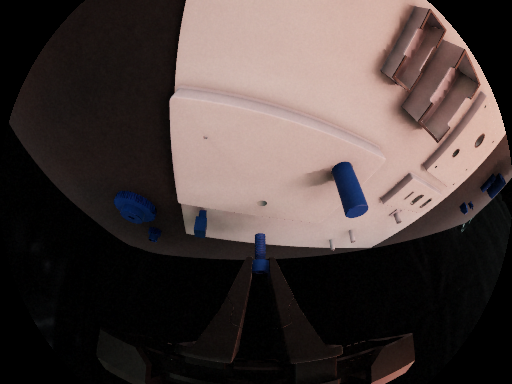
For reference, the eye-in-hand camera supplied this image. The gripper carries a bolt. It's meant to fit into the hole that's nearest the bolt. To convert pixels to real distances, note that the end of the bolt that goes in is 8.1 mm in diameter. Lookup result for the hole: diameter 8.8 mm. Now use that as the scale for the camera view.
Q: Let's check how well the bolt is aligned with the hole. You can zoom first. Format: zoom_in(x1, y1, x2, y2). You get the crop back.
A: zoom_in(190, 180, 300, 290)
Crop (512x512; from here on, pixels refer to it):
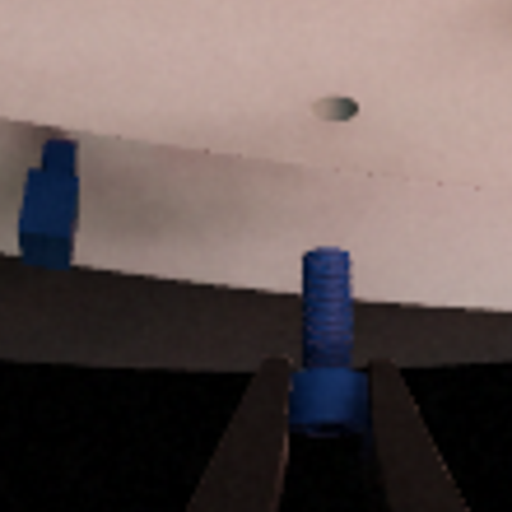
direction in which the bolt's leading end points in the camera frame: [0.01, -0.80, 0.60]
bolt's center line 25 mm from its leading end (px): (327, 407)
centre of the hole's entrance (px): (334, 109)
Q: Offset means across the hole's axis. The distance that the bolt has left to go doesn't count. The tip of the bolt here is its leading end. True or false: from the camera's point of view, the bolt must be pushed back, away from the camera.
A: True
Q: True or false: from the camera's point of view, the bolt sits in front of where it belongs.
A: True
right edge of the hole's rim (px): (358, 109)
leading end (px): (326, 257)
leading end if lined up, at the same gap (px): (336, 269)
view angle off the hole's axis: 57.1°
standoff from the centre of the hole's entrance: 32.1 mm
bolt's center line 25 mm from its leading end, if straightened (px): (327, 407)
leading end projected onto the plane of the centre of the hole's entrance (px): (325, 93)
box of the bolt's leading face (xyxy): [301, 247, 351, 266]
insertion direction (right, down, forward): [0.01, -0.80, 0.60]
